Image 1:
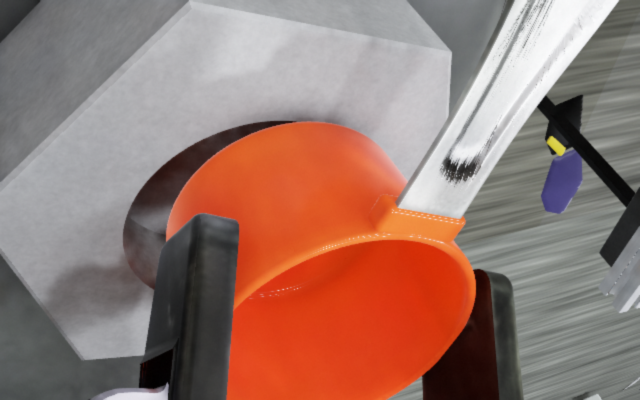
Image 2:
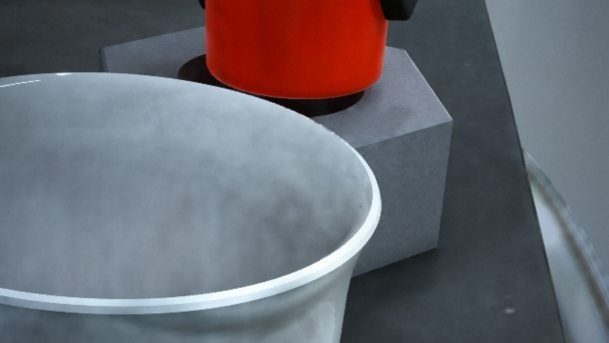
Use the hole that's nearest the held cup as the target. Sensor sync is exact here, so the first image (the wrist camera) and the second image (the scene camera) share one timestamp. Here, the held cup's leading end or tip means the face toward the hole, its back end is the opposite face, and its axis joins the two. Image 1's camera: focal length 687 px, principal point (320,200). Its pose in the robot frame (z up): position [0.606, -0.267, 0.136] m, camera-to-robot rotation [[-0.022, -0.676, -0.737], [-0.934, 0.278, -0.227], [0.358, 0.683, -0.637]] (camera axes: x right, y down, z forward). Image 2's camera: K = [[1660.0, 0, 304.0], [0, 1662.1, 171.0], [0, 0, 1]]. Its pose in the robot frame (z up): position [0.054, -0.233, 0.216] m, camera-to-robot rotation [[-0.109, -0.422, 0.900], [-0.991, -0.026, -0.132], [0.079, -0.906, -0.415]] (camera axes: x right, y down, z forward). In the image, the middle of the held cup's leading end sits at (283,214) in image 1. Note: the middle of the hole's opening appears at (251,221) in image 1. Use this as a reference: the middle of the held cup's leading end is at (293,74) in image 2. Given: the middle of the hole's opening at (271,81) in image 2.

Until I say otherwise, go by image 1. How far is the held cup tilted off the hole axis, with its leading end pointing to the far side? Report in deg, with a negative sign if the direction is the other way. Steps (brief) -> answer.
Leading end at (283,214)
30 mm back along its center line: (331,321)
If it were straight, that would be at (335,327)
The difference has a component of 5.9 px to the near side
At about 2.74 px/mm, that's 5.9 / 2.74 = 2.2 mm
Its back end leans asin(2.2 / 30) = 4° that way, so its leading end points to the far side
Answer: 4
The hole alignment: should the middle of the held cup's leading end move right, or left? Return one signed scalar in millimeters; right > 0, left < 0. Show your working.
Leading end at (283,214), hole at (251,221)
Gap along the axis ≈ 1.9 mm
Pushed straight in, it lands at (280,208)
Its miss has a component of 31.5 px right
Scale that way ≈ 4.67 px/mm
Offset = 31.5 / 4.67 = 6.7 mm
Answer: -6.7
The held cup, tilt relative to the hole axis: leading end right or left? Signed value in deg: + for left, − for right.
0
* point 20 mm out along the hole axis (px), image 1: (281,293)
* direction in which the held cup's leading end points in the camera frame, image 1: [-0.34, -0.64, 0.69]
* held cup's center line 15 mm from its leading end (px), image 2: (296,24)
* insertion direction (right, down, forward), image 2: [-0.08, 0.91, 0.42]
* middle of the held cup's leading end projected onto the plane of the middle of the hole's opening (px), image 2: (293,80)
